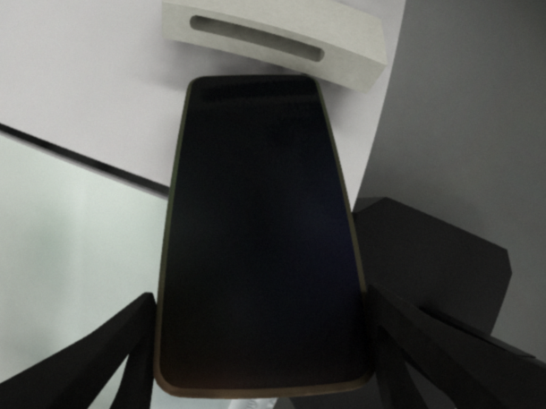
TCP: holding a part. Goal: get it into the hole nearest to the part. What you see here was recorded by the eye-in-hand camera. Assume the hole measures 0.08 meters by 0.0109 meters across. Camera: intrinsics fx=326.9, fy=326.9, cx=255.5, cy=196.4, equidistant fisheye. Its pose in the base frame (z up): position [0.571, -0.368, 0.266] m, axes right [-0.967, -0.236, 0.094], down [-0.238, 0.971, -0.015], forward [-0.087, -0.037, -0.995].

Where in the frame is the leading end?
[253, 77]
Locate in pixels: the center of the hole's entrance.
[257, 37]
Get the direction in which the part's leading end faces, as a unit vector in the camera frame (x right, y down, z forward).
[-0.03, -0.83, 0.56]
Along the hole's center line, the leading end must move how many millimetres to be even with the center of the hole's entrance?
11 mm
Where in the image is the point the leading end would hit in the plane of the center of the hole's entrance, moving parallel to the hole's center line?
[256, 65]
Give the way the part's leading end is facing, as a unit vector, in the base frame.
[0.18, -0.82, -0.55]
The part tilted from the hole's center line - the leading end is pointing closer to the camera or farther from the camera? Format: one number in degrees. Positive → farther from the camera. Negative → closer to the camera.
11.2
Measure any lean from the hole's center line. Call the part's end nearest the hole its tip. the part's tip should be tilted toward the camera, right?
yes
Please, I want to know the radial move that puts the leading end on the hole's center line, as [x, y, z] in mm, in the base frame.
[4.0, -8.6, 20.3]
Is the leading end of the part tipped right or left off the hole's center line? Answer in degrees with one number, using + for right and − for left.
-9.9
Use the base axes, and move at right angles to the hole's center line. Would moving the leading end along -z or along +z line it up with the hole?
+z
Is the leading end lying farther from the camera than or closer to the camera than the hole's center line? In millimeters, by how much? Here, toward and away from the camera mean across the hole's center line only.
22 mm farther
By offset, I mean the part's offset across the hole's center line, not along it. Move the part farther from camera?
No
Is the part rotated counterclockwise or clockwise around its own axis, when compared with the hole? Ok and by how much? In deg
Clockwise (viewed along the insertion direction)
11.7° counterclockwise
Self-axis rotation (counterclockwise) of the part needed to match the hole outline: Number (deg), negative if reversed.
-11.7
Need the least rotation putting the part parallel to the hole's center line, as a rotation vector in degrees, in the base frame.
[-11, 4, -10]
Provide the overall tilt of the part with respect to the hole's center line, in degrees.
14.9
